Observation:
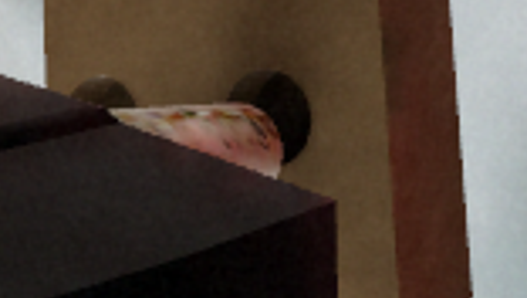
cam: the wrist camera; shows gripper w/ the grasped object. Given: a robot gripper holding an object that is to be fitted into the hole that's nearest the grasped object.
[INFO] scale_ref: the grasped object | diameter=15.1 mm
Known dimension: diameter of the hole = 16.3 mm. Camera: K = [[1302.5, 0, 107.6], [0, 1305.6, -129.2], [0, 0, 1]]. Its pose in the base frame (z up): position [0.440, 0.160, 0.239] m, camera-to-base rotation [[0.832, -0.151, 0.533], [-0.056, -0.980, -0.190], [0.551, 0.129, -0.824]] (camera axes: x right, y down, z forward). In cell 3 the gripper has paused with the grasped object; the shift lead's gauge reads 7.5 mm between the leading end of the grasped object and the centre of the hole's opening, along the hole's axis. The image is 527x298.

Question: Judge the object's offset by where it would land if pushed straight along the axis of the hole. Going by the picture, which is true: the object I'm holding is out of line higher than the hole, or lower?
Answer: lower
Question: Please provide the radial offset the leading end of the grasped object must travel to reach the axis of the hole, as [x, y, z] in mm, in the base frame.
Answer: [1.5, 4.7, -0.3]
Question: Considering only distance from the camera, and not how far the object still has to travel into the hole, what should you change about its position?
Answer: Move it closer to the camera
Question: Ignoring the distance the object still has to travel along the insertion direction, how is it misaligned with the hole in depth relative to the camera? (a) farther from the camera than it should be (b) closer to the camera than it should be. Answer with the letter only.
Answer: a
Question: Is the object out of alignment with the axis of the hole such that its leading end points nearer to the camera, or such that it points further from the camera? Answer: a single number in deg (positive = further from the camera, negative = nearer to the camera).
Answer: 1
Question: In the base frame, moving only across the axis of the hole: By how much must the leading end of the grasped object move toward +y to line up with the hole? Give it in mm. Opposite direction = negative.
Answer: 5
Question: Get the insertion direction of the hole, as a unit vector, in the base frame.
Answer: [0.88, -0.30, -0.36]
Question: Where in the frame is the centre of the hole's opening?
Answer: [266, 118]
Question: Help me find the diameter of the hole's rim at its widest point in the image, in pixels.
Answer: 99
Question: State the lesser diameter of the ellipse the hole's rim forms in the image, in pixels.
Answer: 86
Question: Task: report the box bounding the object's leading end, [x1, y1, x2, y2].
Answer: [200, 103, 283, 197]
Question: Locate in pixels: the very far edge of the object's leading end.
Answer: [200, 154]
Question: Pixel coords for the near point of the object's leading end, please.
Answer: [283, 145]
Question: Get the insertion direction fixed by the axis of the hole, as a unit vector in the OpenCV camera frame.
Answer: [0.55, 0.12, 0.82]
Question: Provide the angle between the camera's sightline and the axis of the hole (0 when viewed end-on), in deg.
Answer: 27
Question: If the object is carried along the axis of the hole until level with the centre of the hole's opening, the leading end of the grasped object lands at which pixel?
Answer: [262, 147]
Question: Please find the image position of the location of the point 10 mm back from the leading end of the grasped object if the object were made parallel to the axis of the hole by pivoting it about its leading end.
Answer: [211, 154]
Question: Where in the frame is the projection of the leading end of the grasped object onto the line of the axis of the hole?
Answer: [245, 120]
